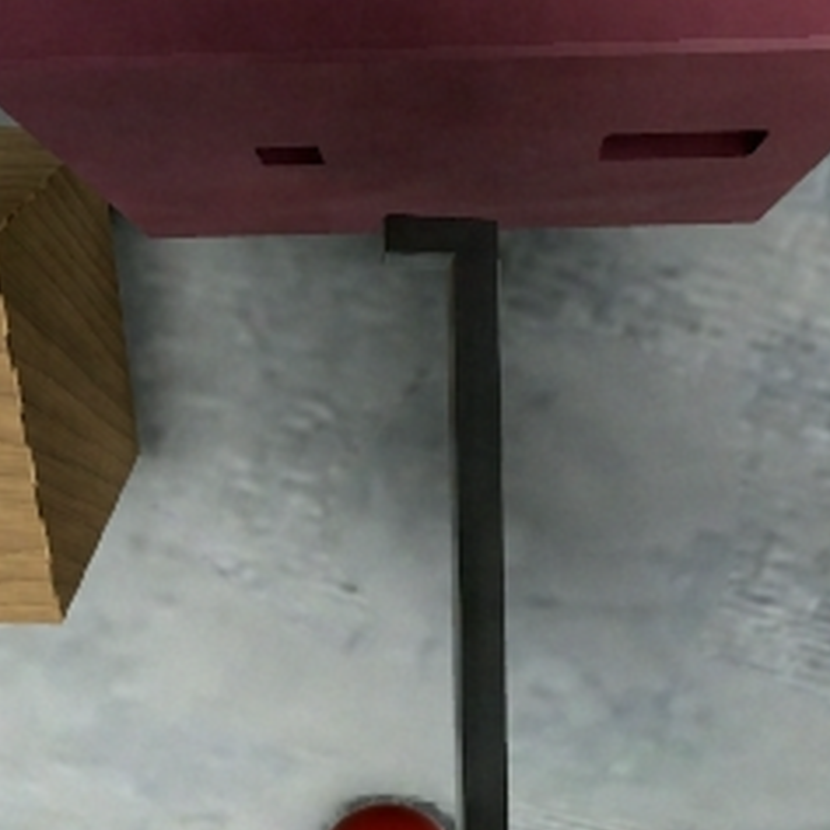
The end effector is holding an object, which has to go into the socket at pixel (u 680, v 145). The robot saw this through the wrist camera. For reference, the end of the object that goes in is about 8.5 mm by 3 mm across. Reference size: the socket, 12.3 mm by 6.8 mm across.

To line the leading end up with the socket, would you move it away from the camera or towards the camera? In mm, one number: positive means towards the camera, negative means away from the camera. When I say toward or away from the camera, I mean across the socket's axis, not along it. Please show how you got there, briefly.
Leading end at [438, 222], socket at [680, 145]
Gap along the axis ≈ 6.3 mm
Pushed straight in, it lands at [436, 133]
Its miss has a component of 25.8 px towards the camera
Scale that way ≈ 4.0 px/mm
Offset = 25.8 / 4.0 = 6.4 mm
Answer: -6.4
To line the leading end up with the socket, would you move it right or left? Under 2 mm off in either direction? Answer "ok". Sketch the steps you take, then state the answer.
Leading end at [438, 222], socket at [680, 145]
Gap along the axis ≈ 6.3 mm
Pushed straight in, it lands at [436, 133]
Its miss has a component of 243.9 px left
Scale that way ≈ 13.43 px/mm
Offset = 243.9 / 13.43 = 18.2 mm
Answer: Right
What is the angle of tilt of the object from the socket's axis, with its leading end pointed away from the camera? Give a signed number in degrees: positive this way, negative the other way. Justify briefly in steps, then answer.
If it were straight, the object would be seen about 77° from end-on
It's seen about 70° from end-on
Its back end leans 77 - 70 = 7° towards the camera, so its leading end points away from the camera
Answer: +7
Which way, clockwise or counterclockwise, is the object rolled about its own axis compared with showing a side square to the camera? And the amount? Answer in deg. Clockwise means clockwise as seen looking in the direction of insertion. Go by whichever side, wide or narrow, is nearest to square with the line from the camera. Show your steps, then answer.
Across its leading end, its midline runs from [381, 219] to [494, 225]
Square to the camera, that would run from [380, 223] to [496, 221]
So it's rolled about 11° clockwise
Answer: Clockwise, 11 degrees
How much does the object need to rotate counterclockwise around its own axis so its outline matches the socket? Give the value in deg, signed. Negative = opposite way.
+11
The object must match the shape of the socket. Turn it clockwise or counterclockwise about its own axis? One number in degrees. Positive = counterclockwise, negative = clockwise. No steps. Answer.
+11
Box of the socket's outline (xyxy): [594, 129, 772, 160]
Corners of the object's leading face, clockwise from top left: [383, 212], [499, 218], [490, 232], [378, 226]
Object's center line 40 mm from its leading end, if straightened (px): [451, 755]
